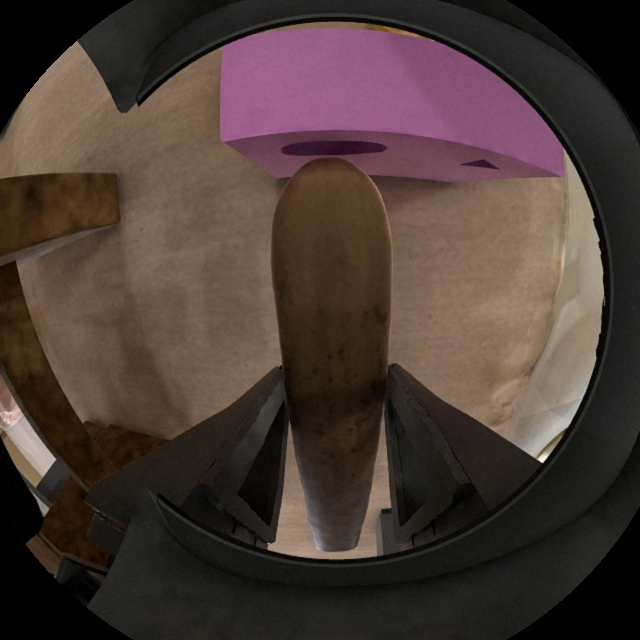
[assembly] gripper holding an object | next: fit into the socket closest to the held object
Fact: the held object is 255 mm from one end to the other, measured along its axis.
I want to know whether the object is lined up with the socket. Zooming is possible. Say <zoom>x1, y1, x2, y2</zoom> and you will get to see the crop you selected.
<zoom>170, 50, 550, 430</zoom>
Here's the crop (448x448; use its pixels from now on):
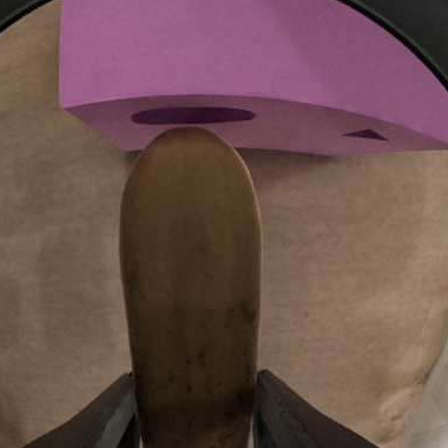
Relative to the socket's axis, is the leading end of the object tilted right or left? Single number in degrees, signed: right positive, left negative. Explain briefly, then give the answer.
Leading end at (185, 126)
50 mm back along its center line: (193, 310)
If it were straight, that would be at (191, 307)
The difference has a component of 1.2 px right
At about 3.52 px/mm, that's 1.2 / 3.52 = 0.3 mm
Its back end leans asin(0.3 / 50) = 0° that way
Answer: 0
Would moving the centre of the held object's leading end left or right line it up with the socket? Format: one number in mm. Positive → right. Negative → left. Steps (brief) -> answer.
Leading end at (185, 126), socket at (193, 116)
Gap along the axis ≈ 3.4 mm
Pushed straight in, it lands at (185, 115)
Its miss has a component of 7.7 px left
Scale that way ≈ 3.87 px/mm
Offset = 7.7 / 3.87 = 2.0 mm
Answer: 2.0
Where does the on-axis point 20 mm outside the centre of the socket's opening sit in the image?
(195, 188)
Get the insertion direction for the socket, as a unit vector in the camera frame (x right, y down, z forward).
[-0.04, -0.91, -0.41]
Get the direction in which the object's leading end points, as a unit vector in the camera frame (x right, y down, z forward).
[-0.04, -0.93, -0.36]
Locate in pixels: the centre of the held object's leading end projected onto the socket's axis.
(193, 128)
